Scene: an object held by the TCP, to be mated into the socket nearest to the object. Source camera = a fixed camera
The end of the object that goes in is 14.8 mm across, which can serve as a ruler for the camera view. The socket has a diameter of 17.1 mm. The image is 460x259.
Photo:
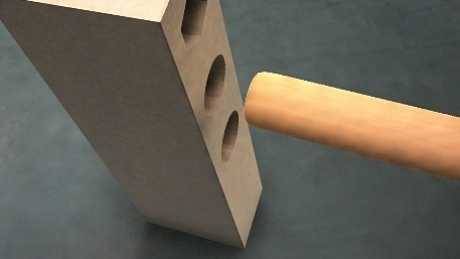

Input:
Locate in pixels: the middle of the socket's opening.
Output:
(215, 85)
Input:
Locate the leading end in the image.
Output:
(250, 96)
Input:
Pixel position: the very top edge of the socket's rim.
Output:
(221, 54)
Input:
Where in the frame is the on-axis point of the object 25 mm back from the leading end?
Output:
(346, 121)
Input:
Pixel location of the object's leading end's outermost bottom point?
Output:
(243, 122)
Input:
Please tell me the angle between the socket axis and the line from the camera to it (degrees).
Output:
74
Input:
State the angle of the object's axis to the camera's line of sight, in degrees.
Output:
80
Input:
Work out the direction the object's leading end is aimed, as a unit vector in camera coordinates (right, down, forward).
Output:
[-0.92, -0.24, 0.31]
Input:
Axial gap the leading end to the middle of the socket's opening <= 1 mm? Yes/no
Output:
no
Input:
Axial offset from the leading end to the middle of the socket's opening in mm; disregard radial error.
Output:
11 mm
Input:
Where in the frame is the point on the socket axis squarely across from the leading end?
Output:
(253, 93)
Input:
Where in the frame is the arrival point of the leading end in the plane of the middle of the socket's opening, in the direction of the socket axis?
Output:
(210, 89)
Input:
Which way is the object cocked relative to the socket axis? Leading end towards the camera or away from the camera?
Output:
towards
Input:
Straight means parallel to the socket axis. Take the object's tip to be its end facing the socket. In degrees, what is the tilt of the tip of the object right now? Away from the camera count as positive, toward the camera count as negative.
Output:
-2°
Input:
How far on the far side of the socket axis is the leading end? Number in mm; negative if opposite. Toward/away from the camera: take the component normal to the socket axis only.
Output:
-3
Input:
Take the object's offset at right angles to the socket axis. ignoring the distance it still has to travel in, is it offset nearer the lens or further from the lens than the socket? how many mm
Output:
nearer the lens, 3 mm
